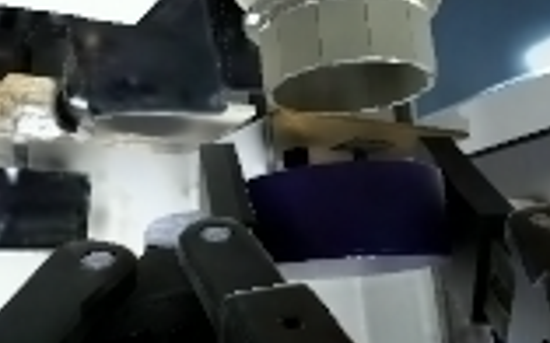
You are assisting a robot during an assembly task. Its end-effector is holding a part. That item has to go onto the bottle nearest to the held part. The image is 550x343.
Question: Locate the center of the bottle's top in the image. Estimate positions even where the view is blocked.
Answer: (349, 89)
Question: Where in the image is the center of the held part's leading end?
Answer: (334, 182)
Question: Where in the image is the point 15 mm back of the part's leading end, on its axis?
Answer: (342, 259)
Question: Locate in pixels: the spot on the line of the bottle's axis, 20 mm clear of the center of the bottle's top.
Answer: (361, 184)
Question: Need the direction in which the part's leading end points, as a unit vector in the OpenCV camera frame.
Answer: [-0.04, -0.94, 0.33]
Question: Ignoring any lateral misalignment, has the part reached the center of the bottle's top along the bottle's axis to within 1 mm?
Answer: No
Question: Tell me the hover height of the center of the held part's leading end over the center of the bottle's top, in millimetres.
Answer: 19.1 mm
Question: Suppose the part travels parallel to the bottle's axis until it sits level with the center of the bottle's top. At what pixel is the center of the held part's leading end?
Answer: (324, 91)
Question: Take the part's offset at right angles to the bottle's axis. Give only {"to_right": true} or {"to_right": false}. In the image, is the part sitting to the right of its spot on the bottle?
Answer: {"to_right": false}
